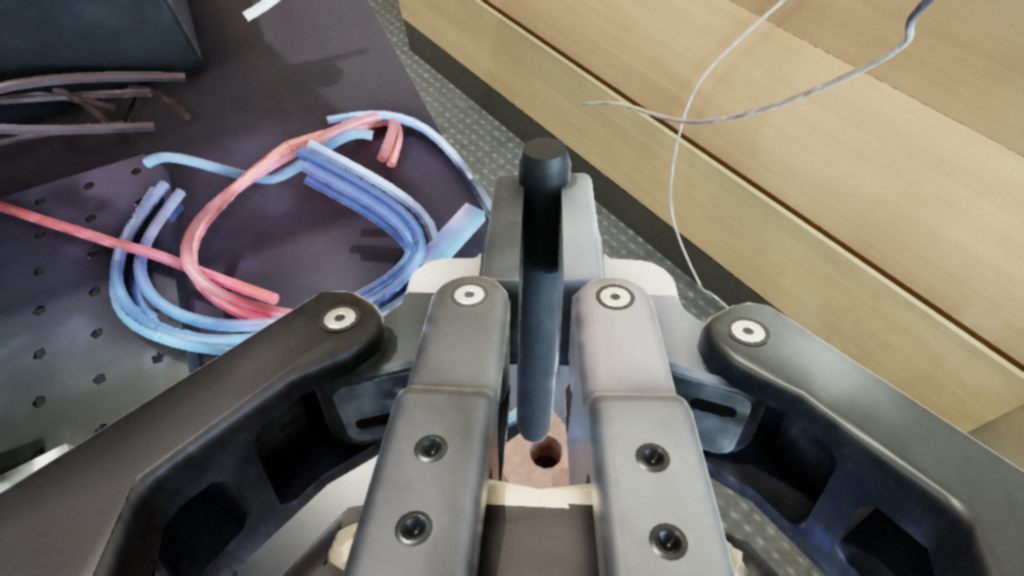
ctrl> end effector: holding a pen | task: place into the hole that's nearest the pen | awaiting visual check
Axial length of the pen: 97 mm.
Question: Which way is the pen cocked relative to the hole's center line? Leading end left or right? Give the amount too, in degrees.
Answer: Left, 1°
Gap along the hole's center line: 30.2 mm
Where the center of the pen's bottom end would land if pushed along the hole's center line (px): [534, 457]

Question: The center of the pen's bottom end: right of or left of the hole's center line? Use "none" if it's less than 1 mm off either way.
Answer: Left

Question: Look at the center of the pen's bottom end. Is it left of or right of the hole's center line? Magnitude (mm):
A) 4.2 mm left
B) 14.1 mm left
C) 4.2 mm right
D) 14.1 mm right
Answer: A

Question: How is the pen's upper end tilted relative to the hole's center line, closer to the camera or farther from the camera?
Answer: Farther

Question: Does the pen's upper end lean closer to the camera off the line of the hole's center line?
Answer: No
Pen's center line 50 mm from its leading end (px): [538, 316]
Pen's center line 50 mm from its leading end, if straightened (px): [532, 362]
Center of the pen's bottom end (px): [533, 429]

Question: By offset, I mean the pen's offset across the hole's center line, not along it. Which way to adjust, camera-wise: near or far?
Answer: Far.

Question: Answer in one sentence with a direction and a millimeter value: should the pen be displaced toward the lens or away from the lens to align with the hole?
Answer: It should be displaced 2.1 mm away from the lens.
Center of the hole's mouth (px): [546, 451]
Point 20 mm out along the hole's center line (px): [546, 434]
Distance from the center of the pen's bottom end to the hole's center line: 4.7 mm
